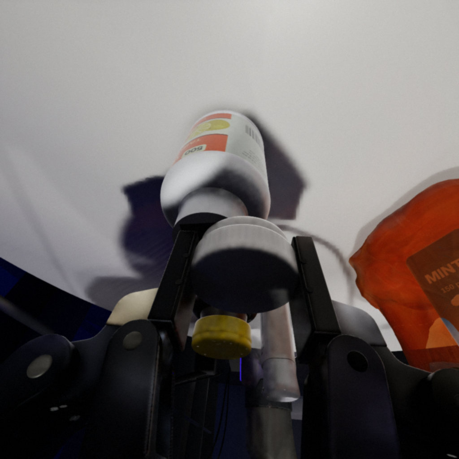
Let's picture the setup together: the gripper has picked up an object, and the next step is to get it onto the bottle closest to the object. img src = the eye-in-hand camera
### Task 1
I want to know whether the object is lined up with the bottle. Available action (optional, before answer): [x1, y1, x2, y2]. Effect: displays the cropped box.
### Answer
[160, 110, 400, 350]
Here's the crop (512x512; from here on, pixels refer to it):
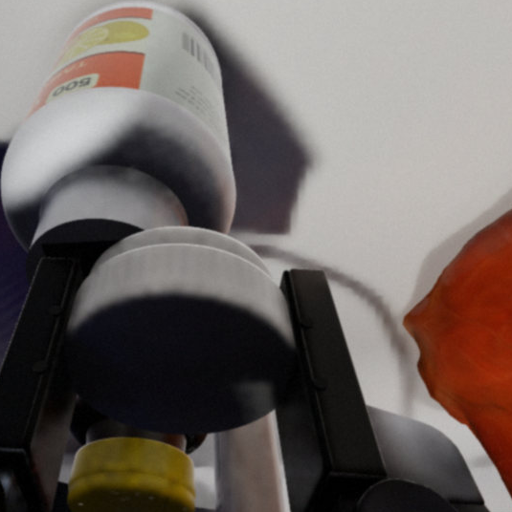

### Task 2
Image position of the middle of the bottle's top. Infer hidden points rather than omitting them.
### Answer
(104, 280)

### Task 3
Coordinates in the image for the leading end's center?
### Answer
(179, 301)

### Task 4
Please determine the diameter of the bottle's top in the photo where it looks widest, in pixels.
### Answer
160

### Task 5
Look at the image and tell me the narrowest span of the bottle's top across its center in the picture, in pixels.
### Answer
109

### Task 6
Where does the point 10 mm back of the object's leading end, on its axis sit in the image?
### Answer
(178, 342)

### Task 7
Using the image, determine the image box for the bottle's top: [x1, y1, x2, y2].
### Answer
[24, 218, 184, 329]

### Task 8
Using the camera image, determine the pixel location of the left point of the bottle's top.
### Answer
(25, 272)

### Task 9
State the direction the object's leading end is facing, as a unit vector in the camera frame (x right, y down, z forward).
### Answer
[0.08, -0.65, 0.76]

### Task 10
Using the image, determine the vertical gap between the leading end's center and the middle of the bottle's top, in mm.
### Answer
5

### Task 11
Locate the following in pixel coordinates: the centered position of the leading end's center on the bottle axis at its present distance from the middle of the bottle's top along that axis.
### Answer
(101, 298)

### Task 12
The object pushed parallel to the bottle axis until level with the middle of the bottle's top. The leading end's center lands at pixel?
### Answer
(180, 283)

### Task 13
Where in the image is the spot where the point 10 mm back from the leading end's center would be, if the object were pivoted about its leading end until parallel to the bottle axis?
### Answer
(179, 344)

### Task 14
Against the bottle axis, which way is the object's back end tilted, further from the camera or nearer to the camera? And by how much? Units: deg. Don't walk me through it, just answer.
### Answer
3° nearer

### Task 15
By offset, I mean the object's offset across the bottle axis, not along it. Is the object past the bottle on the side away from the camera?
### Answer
No

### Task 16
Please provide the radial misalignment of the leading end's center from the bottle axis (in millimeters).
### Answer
15
